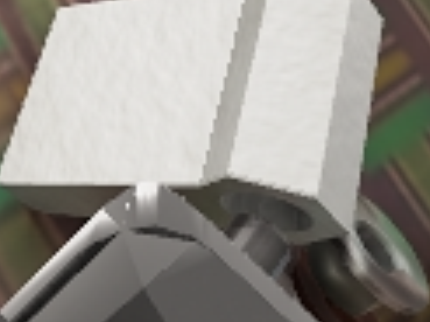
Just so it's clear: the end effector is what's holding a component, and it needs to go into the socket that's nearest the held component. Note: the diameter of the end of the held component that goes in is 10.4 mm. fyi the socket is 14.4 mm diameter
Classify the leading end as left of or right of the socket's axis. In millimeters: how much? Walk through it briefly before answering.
Leading end at [265, 230], socket at [265, 212]
Gap along the axis ≈ 2.2 mm
Pushed straight in, it lands at [268, 216]
Its miss has a component of 3.1 px right
Scale that way ≈ 6.79 px/mm
Offset = 3.1 / 6.79 = 0.5 mm
=> right, 0.5 mm

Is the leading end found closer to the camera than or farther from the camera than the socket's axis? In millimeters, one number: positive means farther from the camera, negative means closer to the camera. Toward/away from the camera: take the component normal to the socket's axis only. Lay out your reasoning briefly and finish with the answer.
Leading end at [265, 230], socket at [265, 212]
Gap along the axis ≈ 2.2 mm
Pushed straight in, it lands at [268, 216]
Its miss has a component of 3.8 px farther from the camera
Scale that way ≈ 2.24 px/mm
Offset = 3.8 / 2.24 = 1.7 mm
=> 1.7

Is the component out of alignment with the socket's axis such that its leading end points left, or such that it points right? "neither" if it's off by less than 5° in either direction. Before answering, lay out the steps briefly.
Leading end at [265, 230]
10 mm back along its center line: [228, 284]
If it were straight, that would be at [252, 296]
The difference has a component of 25.7 px left
At about 7.04 px/mm, that's 25.7 / 7.04 = 3.7 mm
Its rear end leans asin(3.7 / 10) = 22° that way, so its leading end points right
=> right
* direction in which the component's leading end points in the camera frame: [0.61, -0.66, 0.43]
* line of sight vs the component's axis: 71°
